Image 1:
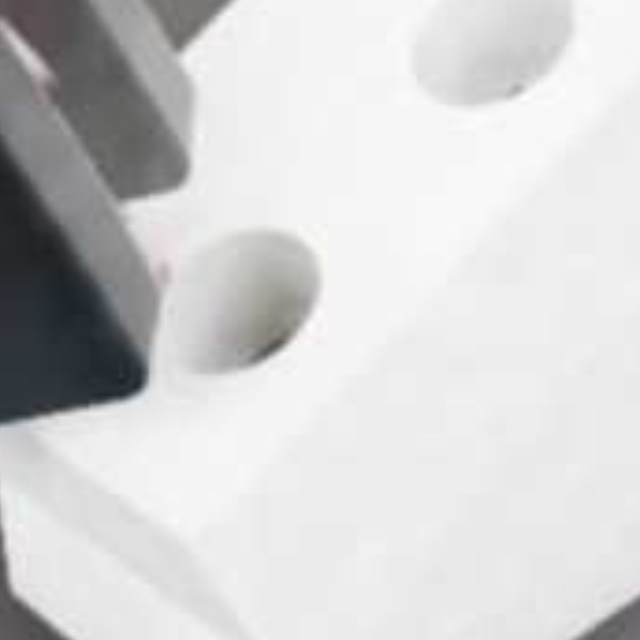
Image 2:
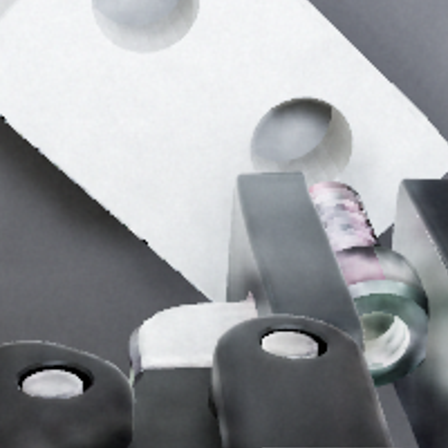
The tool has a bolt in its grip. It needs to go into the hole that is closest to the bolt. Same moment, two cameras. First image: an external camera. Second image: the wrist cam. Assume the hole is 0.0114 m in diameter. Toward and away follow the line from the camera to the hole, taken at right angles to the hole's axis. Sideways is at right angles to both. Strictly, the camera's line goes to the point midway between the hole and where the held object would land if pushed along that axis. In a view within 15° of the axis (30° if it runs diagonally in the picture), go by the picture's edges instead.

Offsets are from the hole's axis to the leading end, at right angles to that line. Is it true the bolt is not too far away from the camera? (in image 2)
No

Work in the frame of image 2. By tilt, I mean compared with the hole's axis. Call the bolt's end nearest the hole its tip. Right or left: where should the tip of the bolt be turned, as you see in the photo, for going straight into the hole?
left

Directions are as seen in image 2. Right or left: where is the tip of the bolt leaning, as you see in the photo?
right

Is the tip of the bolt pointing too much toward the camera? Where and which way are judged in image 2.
Yes

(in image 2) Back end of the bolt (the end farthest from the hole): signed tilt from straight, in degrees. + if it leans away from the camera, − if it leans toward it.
7°
